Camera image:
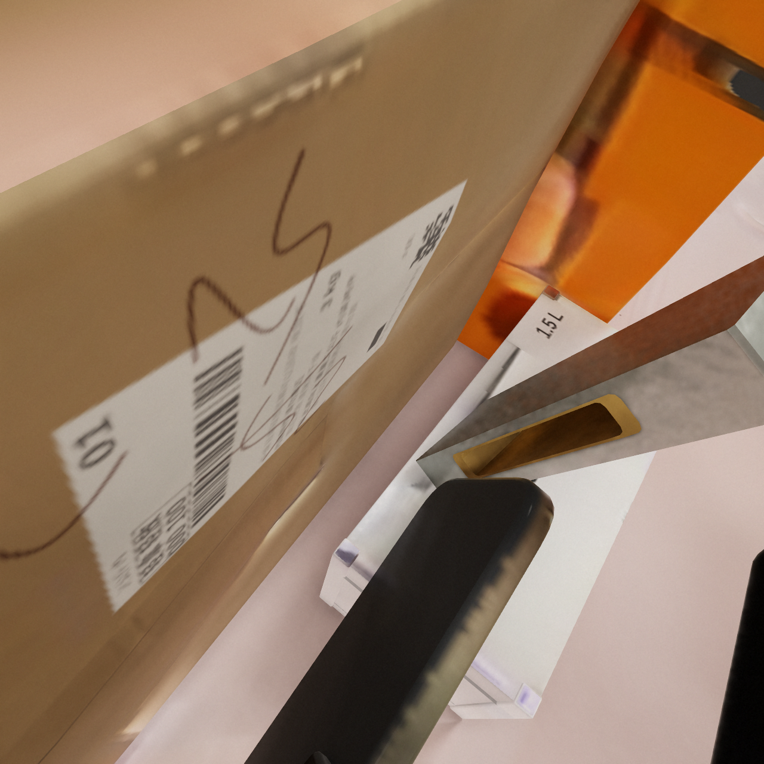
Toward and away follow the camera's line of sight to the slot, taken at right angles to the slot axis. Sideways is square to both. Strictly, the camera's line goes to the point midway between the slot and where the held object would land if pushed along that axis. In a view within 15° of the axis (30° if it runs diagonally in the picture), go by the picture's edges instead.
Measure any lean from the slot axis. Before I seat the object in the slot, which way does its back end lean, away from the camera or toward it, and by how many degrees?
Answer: Away from the camera, by 12.9 degrees.

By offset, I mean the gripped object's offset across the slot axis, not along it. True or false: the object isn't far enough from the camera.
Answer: False

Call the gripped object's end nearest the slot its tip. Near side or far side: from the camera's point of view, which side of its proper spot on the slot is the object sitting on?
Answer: Far side

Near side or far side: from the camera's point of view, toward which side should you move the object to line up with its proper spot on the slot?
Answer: Near side

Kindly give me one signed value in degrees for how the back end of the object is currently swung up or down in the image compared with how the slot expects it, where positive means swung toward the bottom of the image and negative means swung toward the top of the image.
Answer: +11.5°

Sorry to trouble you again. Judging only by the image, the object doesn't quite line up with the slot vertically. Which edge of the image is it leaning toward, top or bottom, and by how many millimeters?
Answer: Bottom, 1.4 mm

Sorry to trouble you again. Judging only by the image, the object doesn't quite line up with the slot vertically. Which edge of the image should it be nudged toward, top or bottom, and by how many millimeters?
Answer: Top, 1.4 mm

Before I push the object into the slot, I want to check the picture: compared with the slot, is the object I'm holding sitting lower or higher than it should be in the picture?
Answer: lower
